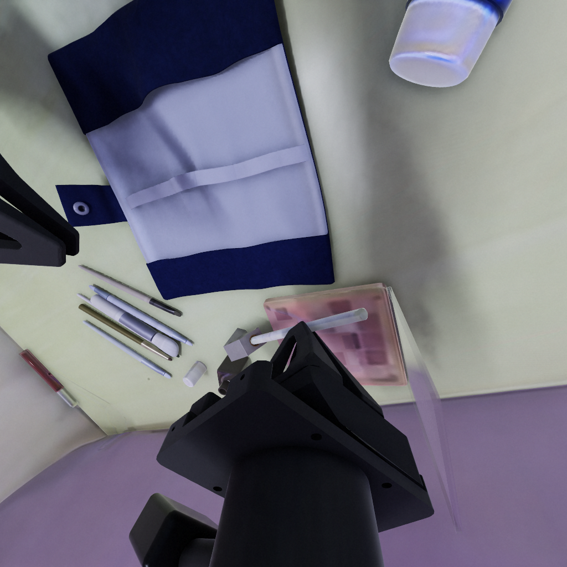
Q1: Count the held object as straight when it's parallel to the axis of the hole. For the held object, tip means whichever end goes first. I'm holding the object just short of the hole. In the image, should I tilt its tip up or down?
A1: Down
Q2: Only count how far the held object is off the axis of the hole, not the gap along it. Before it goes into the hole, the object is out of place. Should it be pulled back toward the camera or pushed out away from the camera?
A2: Pushed out
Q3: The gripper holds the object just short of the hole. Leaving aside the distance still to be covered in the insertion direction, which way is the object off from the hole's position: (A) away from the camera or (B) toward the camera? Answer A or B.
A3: B
